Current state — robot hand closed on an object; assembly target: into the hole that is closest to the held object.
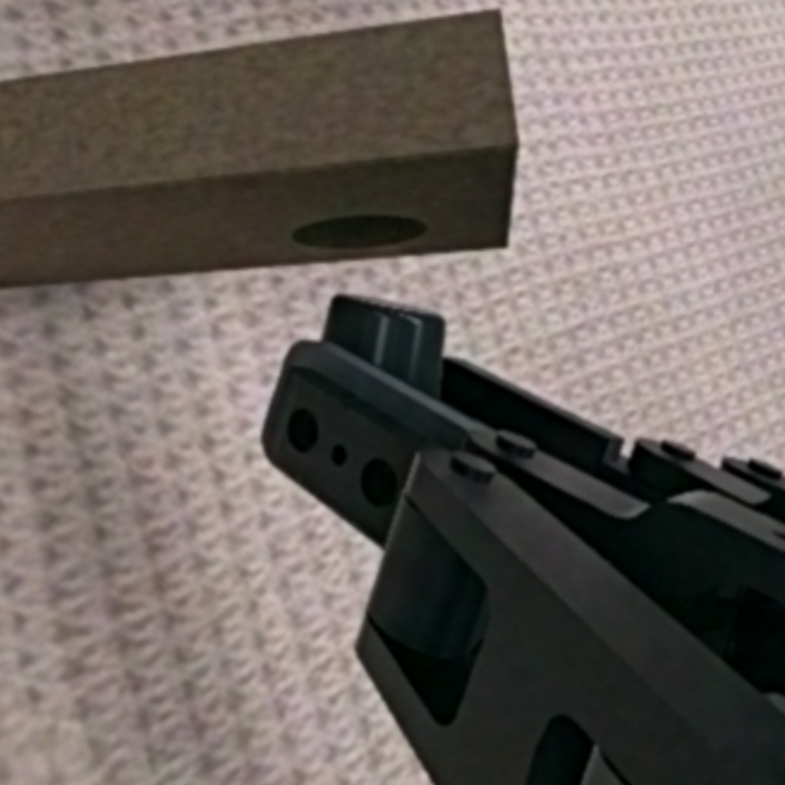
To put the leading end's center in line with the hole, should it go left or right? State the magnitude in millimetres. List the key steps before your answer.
Leading end at (389, 303), hole at (358, 233)
Gap along the axis ≈ 14.2 mm
Pushed straight in, it lands at (382, 226)
Its miss has a component of 24.1 px right
Scale that way ≈ 5.51 px/mm
Offset = 24.1 / 5.51 = 4.4 mm
=> left, 4.4 mm
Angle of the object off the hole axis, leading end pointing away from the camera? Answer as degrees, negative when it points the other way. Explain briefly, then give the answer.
If it were straight, the object would be seen about 80° from end-on
It's seen about 94° from end-on
Its tail end leans 94 - 80 = 14° away from the camera, so its leading end points towards the camera
=> -14
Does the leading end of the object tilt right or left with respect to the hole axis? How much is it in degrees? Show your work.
Leading end at (389, 303)
10 mm back along its center line: (379, 358)
If it were straight, that would be at (394, 360)
The difference has a component of 14.9 px left
At about 5.8 px/mm, that's 14.9 / 5.8 = 2.6 mm
Its tail end leans asin(2.6 / 10) = 15° that way, so its leading end points right
=> right, 15 deg
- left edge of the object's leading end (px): (332, 291)
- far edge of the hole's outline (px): (360, 248)
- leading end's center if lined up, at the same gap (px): (364, 308)
